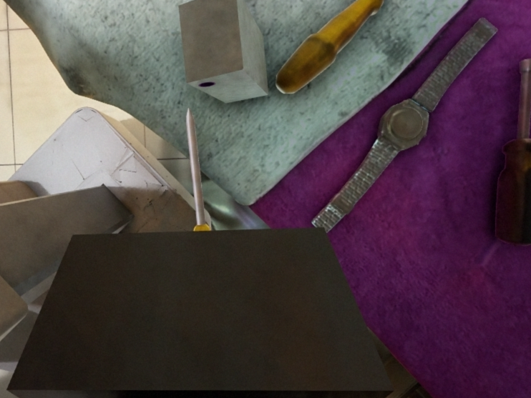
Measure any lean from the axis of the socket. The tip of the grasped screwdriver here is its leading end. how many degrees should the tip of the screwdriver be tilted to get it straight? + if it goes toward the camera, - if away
+5.9°
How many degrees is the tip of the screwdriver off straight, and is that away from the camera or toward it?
5.9°, away from the camera
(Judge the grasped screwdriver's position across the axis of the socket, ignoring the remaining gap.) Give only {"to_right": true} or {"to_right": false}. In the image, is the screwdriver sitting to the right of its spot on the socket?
{"to_right": false}
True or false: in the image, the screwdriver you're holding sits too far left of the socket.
True
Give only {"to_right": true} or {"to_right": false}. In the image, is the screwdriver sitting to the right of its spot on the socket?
{"to_right": false}
